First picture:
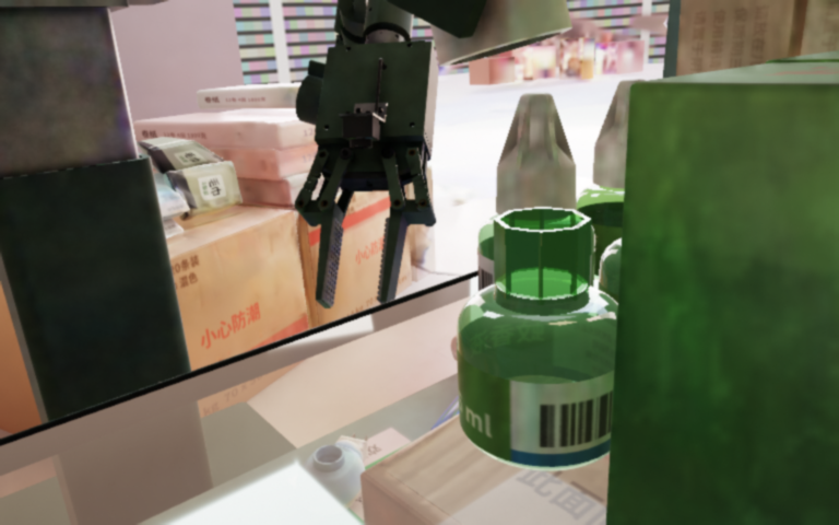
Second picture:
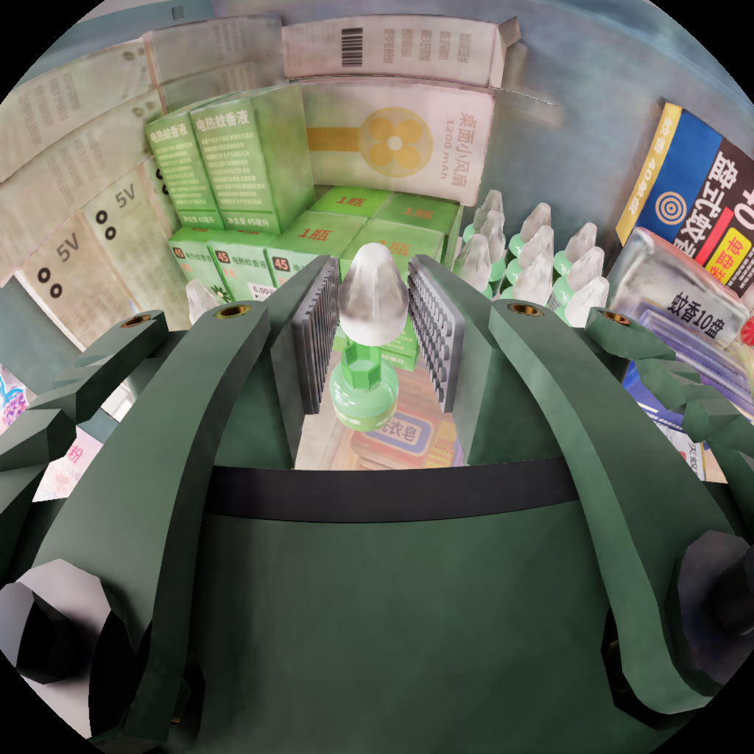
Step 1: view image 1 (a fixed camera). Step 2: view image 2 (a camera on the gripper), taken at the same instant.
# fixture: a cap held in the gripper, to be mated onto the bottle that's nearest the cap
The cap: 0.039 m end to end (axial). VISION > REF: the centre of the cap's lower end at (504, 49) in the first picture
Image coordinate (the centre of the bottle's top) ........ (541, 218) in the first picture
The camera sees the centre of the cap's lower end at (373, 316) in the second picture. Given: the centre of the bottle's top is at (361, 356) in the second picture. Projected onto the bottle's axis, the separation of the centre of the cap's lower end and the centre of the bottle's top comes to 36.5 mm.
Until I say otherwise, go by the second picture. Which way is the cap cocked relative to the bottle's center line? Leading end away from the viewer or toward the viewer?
away
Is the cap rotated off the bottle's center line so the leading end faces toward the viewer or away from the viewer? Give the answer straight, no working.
away
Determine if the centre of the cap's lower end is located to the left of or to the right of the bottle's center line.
right
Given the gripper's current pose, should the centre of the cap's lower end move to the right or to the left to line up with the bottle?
left
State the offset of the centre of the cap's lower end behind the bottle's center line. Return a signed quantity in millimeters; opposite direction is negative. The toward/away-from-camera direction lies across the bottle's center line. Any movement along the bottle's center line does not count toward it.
-6.1
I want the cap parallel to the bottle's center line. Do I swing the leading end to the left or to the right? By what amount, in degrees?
right, 1°
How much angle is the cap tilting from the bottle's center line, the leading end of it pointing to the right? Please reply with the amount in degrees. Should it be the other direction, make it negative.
-1
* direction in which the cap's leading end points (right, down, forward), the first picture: [0.26, 0.94, 0.23]
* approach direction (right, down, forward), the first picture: [0.05, 0.94, 0.33]
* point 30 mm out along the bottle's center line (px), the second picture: (357, 316)
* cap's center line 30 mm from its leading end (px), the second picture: (373, 271)
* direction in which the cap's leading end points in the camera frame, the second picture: [-0.02, 0.32, 0.95]
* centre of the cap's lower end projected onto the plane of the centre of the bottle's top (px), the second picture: (374, 365)
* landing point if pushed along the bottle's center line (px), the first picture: (506, 224)
